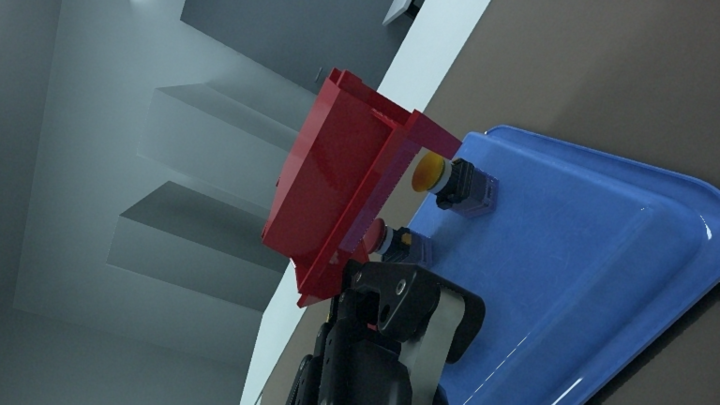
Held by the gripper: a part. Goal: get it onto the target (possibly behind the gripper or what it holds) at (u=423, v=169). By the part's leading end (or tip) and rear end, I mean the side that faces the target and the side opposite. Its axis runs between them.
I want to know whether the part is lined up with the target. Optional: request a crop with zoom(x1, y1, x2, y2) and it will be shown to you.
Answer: zoom(270, 40, 570, 340)
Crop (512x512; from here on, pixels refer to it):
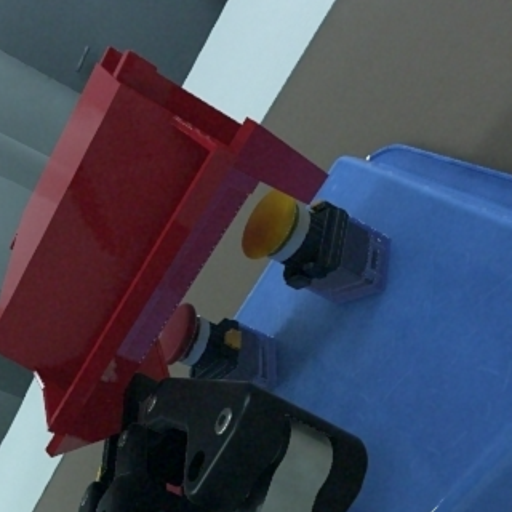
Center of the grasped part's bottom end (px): (196, 240)
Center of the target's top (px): (261, 219)
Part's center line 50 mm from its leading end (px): (105, 193)
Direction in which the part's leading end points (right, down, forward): [0.86, 0.40, 0.33]
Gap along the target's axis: 26.6 mm
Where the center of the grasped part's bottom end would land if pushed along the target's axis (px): (241, 262)
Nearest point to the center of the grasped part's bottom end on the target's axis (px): (216, 196)
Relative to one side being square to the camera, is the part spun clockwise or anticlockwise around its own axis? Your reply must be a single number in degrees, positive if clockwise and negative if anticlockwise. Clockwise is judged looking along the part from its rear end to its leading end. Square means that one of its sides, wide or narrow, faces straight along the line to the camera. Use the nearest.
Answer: 12
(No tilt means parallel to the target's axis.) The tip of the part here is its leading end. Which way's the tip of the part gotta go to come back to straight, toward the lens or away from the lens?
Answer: Toward
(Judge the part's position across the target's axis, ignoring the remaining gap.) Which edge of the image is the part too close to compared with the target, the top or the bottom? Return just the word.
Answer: bottom
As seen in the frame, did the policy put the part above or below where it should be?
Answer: Below
